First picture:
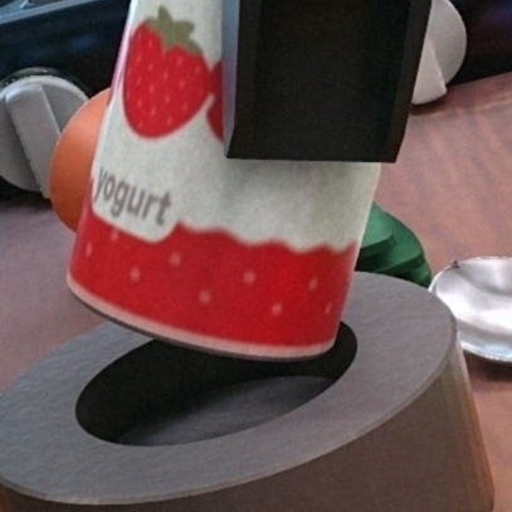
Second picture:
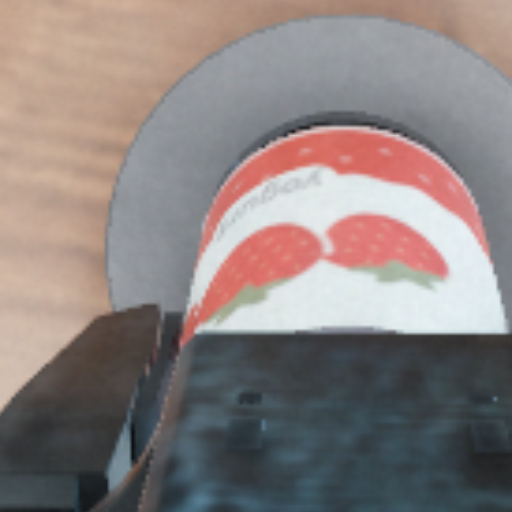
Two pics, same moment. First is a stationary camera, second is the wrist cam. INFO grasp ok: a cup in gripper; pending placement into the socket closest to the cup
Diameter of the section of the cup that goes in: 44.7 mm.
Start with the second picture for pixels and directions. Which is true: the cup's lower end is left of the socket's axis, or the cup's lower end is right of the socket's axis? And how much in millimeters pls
0.4 mm right
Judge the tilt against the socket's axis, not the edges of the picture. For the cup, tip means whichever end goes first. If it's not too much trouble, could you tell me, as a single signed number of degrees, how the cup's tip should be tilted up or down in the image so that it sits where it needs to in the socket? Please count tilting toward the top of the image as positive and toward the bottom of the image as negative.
-29°
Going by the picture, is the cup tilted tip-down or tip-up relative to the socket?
tip-up
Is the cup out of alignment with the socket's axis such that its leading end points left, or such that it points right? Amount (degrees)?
1 degree left
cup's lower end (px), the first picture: (200, 314)
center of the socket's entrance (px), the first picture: (216, 374)
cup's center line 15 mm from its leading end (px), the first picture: (222, 227)
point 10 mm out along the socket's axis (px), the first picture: (201, 320)
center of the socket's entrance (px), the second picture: (341, 252)
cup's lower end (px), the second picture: (342, 252)
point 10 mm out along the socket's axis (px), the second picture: (340, 251)
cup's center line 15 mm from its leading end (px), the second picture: (343, 300)
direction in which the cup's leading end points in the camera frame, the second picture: [0.03, -0.49, 0.87]
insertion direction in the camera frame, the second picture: [0.06, -0.01, 1.00]
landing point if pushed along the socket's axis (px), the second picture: (343, 252)
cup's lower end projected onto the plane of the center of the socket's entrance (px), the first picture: (216, 373)
